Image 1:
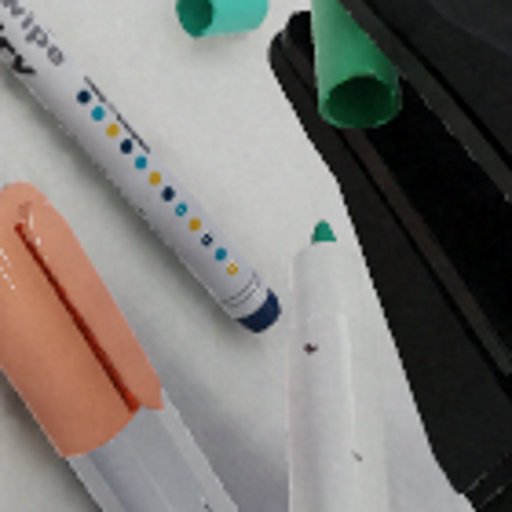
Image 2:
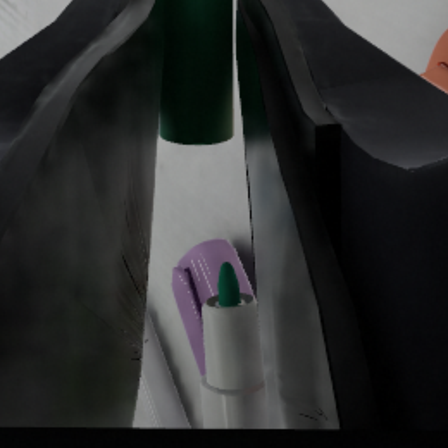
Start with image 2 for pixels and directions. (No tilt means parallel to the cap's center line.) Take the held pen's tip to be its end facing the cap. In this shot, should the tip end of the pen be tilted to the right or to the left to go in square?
It should be tilted to the right.
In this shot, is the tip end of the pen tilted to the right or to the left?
It's tilted to the left.
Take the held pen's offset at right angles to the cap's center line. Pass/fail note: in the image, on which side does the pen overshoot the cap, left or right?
Right
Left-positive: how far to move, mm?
4.8 mm
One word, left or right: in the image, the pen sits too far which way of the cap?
right
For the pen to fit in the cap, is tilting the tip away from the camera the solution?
No
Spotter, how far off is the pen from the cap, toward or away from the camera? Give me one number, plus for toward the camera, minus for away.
-5.3 mm
